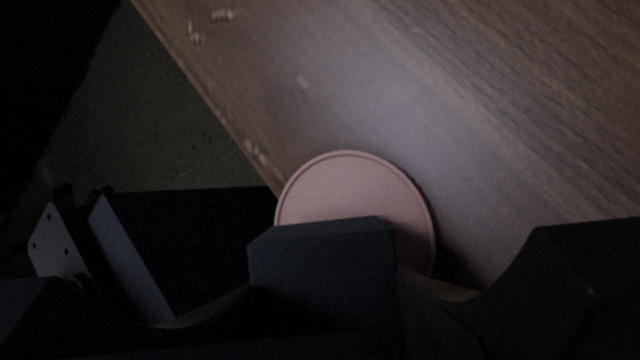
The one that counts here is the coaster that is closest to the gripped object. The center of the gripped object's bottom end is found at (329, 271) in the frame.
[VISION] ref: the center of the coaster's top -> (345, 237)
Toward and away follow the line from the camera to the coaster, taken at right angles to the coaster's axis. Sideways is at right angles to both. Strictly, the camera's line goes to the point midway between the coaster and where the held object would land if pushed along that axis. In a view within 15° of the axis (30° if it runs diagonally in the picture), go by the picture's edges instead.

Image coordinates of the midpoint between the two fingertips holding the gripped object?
(324, 275)

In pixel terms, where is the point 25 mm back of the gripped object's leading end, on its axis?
(328, 286)

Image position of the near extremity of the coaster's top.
(419, 202)

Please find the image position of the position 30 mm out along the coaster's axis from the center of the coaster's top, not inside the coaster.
(318, 247)

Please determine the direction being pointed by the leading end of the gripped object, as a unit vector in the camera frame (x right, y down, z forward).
[0.04, 0.00, 1.00]

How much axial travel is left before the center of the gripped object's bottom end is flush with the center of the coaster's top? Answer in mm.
16.0 mm

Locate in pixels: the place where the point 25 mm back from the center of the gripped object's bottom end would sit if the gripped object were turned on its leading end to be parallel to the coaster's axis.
(303, 285)

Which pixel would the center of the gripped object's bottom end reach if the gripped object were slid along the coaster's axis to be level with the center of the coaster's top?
(342, 264)

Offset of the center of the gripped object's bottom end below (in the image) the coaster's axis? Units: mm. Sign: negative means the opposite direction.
12.6

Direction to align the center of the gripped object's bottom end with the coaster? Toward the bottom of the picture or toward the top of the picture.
Up

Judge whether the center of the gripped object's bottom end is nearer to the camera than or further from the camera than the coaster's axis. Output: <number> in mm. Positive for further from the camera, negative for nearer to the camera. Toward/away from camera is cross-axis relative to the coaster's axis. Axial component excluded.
8.3

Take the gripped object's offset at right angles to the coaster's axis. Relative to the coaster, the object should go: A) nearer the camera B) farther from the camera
A

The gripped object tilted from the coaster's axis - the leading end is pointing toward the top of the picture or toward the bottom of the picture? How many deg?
10.9° up

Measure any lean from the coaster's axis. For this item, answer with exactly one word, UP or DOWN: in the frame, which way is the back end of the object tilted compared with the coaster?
DOWN

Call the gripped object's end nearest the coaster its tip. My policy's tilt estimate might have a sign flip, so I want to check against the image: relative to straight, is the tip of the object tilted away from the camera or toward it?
The tip is tilted away from the camera.

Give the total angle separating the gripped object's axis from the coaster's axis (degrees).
26.8
